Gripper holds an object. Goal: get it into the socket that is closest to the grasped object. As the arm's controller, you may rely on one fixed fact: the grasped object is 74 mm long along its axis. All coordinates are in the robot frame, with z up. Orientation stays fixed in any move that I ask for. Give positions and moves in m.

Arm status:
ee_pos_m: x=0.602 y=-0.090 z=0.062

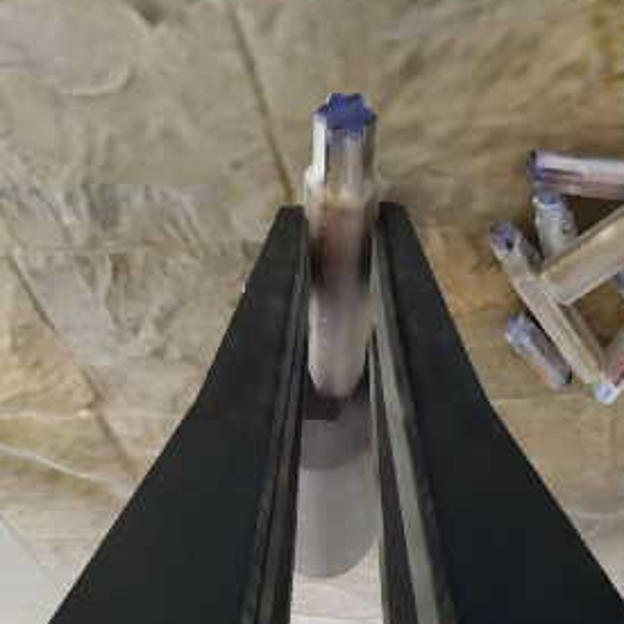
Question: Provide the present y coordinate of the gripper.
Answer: -0.090

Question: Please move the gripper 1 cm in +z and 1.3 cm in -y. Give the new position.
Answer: x=0.602 y=-0.103 z=0.072
